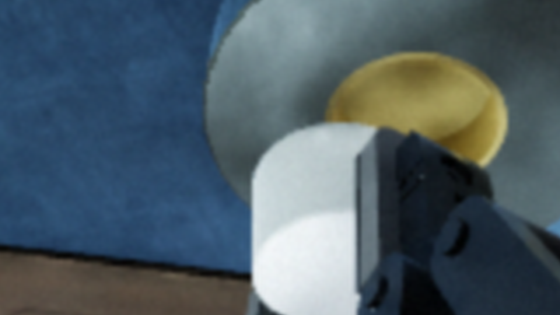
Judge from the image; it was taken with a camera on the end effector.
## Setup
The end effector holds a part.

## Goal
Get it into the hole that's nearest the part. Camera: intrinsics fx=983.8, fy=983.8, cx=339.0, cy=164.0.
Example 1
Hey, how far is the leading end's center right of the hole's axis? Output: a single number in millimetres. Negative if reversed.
-16.6

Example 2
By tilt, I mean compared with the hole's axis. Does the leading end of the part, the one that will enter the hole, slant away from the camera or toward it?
toward

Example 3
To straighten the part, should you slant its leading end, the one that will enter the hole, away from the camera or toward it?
away

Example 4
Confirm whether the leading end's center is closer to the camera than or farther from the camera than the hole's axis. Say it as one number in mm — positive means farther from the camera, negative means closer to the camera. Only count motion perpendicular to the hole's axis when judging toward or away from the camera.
0.2

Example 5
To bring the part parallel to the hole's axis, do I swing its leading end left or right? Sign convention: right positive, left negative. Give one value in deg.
7
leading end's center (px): [332, 178]
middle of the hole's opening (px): [415, 126]
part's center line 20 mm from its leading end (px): [344, 258]
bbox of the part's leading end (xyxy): [252, 120, 411, 231]
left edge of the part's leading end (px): [253, 186]
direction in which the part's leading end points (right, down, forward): [-0.11, -0.71, 0.69]
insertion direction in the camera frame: [0.02, -0.68, 0.73]
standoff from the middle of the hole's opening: 15.1 mm
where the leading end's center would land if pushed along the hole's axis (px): [334, 127]
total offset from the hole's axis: 16.6 mm
